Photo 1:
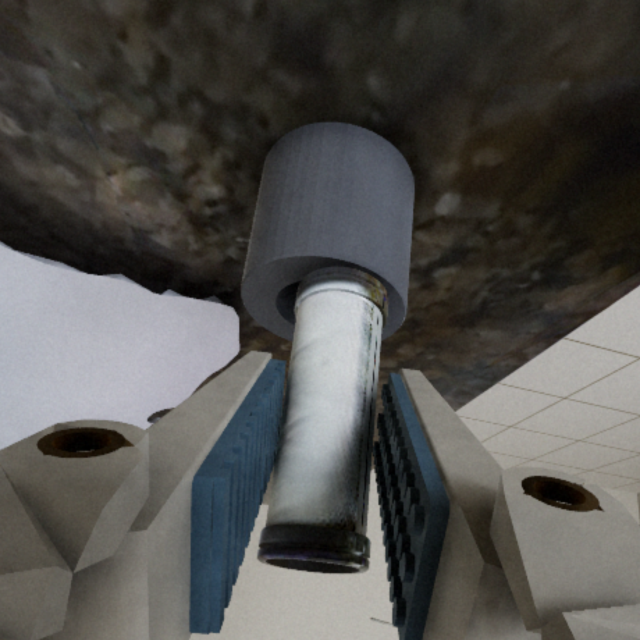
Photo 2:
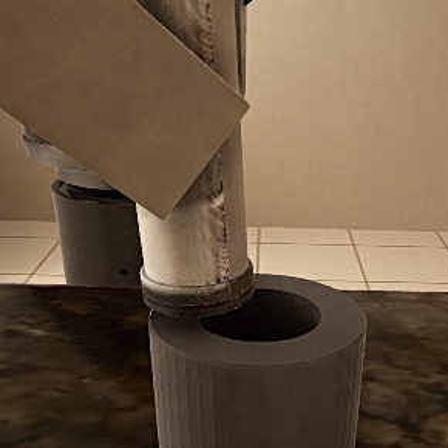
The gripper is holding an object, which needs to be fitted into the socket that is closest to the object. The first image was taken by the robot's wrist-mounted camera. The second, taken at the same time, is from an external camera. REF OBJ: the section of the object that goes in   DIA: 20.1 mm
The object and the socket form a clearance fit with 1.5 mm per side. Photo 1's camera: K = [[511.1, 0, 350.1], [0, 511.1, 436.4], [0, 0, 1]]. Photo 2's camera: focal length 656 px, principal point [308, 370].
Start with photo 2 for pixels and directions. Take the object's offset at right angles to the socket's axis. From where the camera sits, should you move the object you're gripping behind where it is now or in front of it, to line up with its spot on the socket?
In front
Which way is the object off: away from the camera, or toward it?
away
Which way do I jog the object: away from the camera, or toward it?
toward
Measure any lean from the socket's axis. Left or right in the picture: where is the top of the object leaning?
Left
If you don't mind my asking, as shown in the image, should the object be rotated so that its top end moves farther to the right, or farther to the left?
Its top end should move 3° farther to the right.
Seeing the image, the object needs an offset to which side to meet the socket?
The right
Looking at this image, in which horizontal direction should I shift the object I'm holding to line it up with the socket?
To the right.
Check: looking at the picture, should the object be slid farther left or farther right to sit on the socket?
Farther right
